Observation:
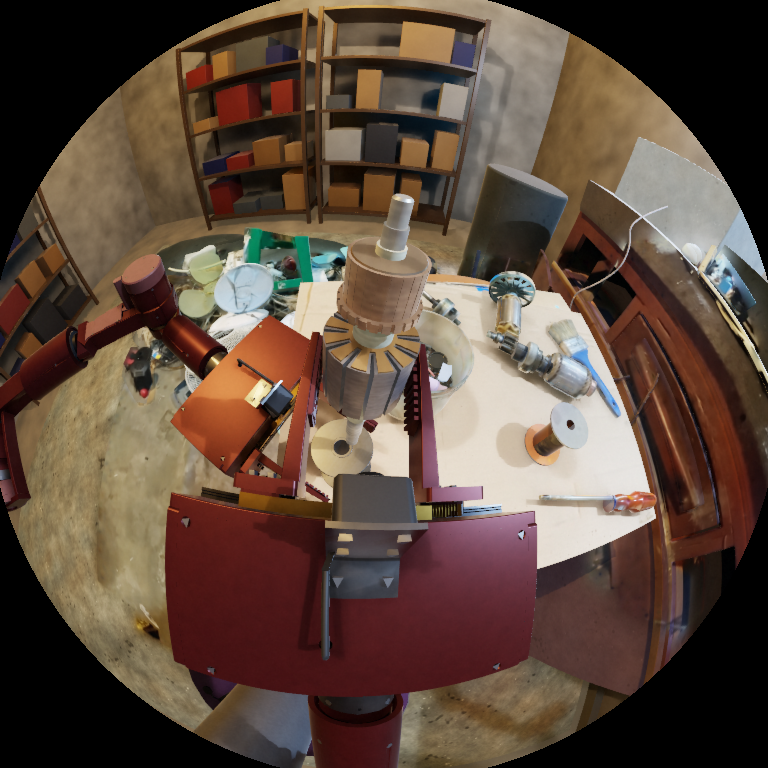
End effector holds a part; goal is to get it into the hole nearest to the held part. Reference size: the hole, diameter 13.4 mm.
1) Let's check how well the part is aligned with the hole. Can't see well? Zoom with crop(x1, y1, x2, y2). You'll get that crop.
crop(300, 400, 400, 500)
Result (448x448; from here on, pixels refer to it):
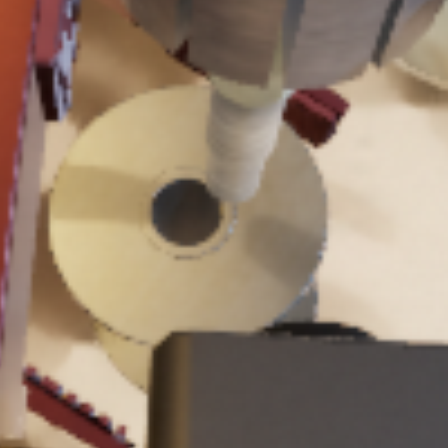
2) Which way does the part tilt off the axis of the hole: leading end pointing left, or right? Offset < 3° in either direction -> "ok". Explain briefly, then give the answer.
Leading end at (231, 180)
50 mm back along its center line: (257, 46)
If it were straight, that would be at (222, 61)
The difference has a component of 37.0 px right
At about 6.74 px/mm, that's 37.0 / 6.74 = 5.5 mm
Its tail end leans asin(5.5 / 50) = 6° that way, so its leading end points left
Answer: left
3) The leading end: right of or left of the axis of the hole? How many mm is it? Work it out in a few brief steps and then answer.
Leading end at (231, 180), hole at (187, 212)
Gap along the axis ≈ 14.9 mm
Pushed straight in, it lands at (234, 207)
Its miss has a component of 47.4 px right
Scale that way ≈ 5.12 px/mm
Offset = 47.4 / 5.12 = 9.3 mm
Answer: right, 9.3 mm
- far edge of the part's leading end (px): (228, 156)
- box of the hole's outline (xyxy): [151, 179, 222, 245]
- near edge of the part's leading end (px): (235, 205)
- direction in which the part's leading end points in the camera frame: [-0.18, 0.57, 0.80]
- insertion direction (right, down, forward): [-0.08, 0.53, 0.84]
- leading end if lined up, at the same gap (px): (181, 185)
